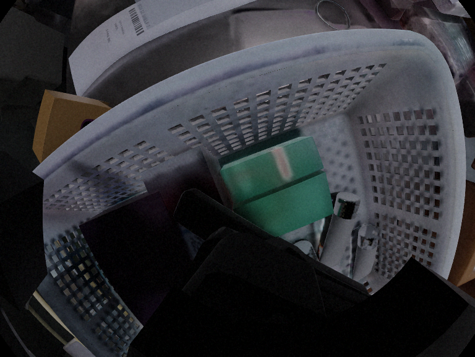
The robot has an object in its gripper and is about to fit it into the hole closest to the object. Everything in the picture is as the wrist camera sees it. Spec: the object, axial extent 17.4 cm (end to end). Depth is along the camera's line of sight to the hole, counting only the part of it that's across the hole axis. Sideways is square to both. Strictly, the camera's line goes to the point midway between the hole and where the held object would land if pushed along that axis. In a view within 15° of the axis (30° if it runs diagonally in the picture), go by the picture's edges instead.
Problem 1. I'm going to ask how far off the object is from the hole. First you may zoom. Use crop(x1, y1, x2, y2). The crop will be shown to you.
crop(0, 90, 200, 290)
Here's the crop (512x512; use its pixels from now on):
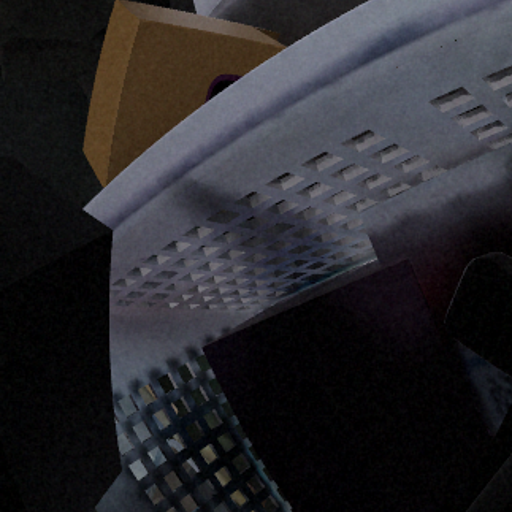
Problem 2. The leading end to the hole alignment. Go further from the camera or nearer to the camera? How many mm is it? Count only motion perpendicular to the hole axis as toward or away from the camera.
3.2 mm further
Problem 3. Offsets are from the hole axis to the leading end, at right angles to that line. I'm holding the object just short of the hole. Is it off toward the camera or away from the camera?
It's off toward the camera.
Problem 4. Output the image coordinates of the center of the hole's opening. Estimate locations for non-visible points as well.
x=224, y=112
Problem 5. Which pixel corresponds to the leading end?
x=464, y=287
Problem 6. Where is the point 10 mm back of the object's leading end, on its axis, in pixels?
x=496, y=308
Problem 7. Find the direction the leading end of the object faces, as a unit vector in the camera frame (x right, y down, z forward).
[-0.86, -0.49, 0.16]
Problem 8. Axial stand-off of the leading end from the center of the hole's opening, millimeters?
118.8 mm
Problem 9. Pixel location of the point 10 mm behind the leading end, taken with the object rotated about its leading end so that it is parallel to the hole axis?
x=496, y=308
